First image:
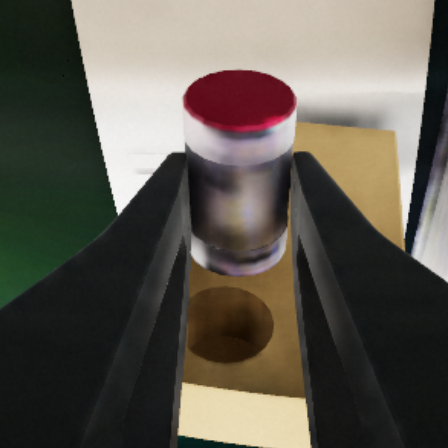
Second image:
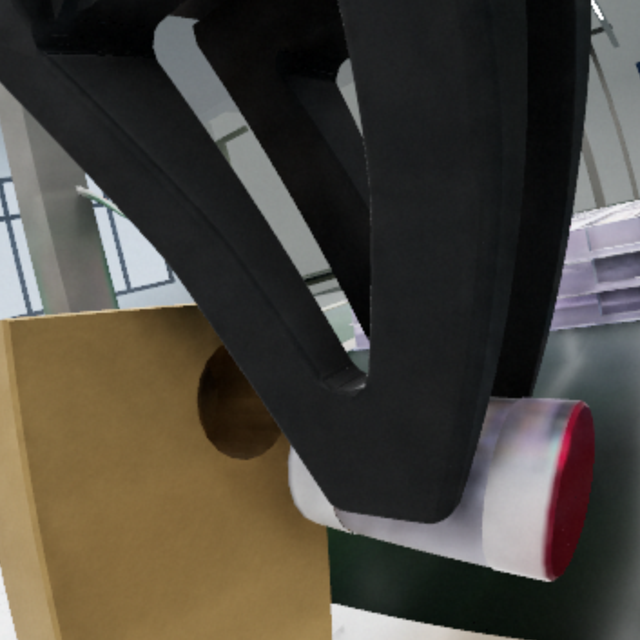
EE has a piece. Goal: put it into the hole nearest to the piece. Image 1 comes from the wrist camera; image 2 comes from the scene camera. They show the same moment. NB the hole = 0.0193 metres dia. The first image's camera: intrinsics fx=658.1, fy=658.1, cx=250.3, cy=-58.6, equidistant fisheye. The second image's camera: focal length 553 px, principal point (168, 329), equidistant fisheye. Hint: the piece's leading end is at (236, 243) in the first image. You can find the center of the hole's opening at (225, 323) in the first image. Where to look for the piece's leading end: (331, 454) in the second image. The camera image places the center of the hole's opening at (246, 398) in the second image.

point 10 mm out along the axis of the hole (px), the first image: (226, 295)
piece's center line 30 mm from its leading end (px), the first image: (239, 115)
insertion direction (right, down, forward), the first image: [-0.05, 0.92, 0.40]
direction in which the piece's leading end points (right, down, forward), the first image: [-0.03, 0.95, 0.31]
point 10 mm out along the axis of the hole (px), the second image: (291, 398)
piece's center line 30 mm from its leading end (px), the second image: (544, 488)
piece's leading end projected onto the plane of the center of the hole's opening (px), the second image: (249, 446)
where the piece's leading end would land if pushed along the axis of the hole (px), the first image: (233, 294)

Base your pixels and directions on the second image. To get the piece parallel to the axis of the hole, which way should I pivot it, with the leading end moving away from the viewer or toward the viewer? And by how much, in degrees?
away, 3.0°

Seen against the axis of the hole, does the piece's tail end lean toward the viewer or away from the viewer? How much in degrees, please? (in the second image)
away, 3.0°

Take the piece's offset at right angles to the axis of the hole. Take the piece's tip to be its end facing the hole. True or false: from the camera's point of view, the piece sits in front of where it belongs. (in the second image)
False

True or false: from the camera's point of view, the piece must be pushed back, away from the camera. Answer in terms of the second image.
False

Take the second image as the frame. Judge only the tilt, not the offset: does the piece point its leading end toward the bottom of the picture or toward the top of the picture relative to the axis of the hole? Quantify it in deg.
up, 4.3°

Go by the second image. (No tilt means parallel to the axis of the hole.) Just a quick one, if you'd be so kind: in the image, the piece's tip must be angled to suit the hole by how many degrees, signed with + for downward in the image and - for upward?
+4.3°

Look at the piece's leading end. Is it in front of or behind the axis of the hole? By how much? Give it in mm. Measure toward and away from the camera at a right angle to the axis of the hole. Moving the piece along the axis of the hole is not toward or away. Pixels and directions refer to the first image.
behind, 7.6 mm

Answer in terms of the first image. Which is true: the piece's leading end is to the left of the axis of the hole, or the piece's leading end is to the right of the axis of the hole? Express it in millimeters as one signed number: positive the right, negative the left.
1.5

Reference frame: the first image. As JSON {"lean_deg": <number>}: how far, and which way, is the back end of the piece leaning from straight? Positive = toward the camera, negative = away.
{"lean_deg": -5.0}

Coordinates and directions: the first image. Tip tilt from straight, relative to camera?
5.0° toward the camera.
